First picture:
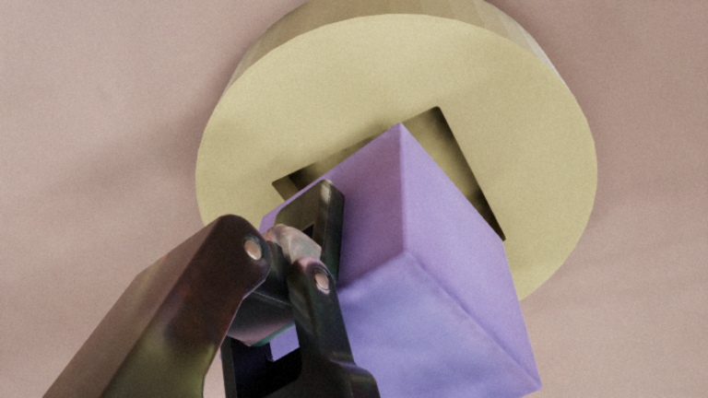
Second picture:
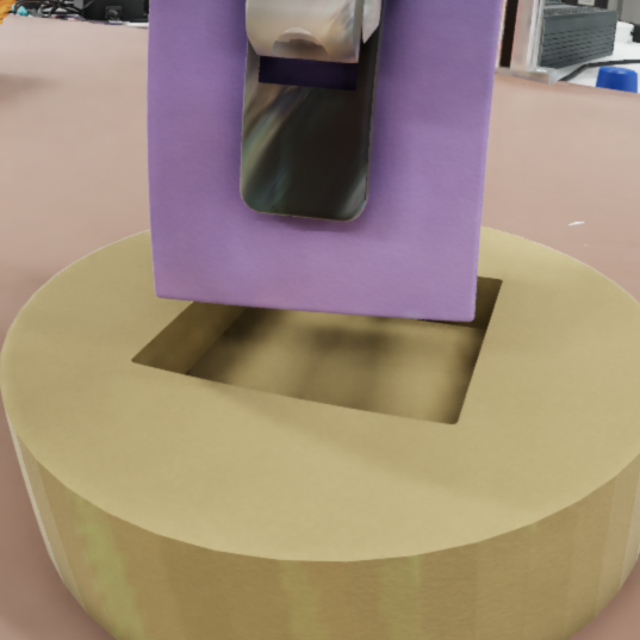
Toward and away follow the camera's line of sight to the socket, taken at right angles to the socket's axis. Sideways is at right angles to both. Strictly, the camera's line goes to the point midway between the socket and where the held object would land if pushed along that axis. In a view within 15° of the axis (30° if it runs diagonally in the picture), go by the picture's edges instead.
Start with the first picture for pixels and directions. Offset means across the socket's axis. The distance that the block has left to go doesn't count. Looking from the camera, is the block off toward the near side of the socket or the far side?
Near side
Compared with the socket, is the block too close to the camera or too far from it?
Too close
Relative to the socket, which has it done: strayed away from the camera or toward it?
toward
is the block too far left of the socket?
yes
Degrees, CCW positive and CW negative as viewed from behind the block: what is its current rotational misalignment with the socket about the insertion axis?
10.8°
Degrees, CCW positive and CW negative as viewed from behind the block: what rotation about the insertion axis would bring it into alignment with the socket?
-10.8°
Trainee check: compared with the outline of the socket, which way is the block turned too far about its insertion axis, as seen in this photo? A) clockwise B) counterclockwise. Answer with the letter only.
B
